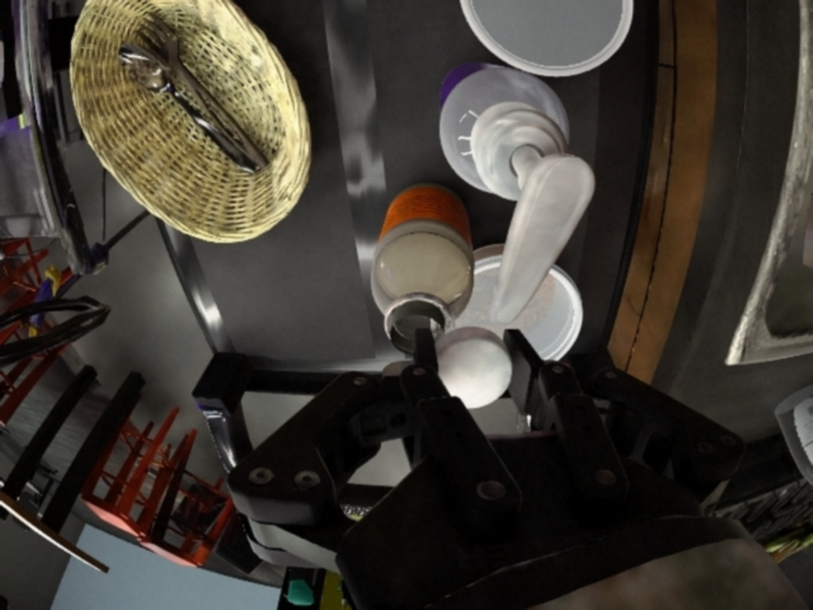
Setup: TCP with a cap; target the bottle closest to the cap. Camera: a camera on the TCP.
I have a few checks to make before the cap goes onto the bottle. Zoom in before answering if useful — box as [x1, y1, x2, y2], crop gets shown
[330, 200, 600, 470]
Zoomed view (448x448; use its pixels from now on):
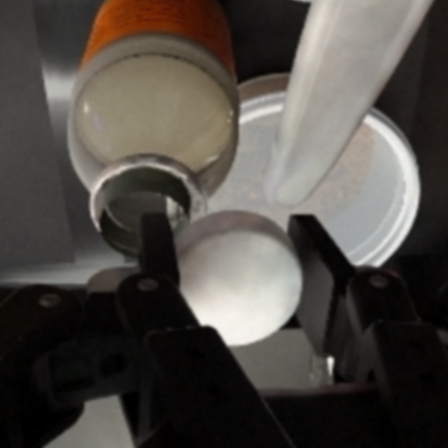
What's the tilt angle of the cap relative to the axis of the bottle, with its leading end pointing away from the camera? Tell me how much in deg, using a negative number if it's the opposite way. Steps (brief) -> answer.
Leading end at [230, 271]
10 mm back along its center line: [235, 293]
If it were straight, that would be at [232, 300]
The difference has a component of 6.1 px toward the camera
At about 2.81 px/mm, that's 6.1 / 2.81 = 2.2 mm
Its tail end leans asin(2.2 / 10) = 13° that way, so its leading end points away from the camera
Answer: +13
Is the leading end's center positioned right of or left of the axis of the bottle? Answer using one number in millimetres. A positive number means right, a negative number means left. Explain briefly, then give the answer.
Leading end at [230, 271], bottle at [148, 211]
Gap along the axis ≈ 30.6 mm
Pushed straight on, it lands at [226, 196]
Its miss has a component of 77.8 px right
Scale that way ≈ 3.42 px/mm
Offset = 77.8 / 3.42 = 22.7 mm
Answer: +22.7
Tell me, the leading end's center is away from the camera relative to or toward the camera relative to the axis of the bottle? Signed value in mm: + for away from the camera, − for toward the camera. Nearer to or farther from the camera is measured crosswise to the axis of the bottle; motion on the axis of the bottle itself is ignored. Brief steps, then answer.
Leading end at [230, 271], bottle at [148, 211]
Gap along the axis ≈ 30.6 mm
Pushed straight on, it lands at [226, 196]
Its miss has a component of 15.6 px toward the camera
Scale that way ≈ 2.65 px/mm
Offset = 15.6 / 2.65 = 5.9 mm
Answer: -5.9
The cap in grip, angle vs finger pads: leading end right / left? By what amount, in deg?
Right, 3 degrees
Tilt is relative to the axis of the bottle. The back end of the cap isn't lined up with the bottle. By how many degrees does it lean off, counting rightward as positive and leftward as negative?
+4°
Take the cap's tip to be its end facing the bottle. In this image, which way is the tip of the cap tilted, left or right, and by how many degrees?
Left, 4 degrees
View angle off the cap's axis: 33 degrees
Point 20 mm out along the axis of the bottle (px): [144, 257]
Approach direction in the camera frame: [0.08, -0.59, 0.80]
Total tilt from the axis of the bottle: 13 degrees
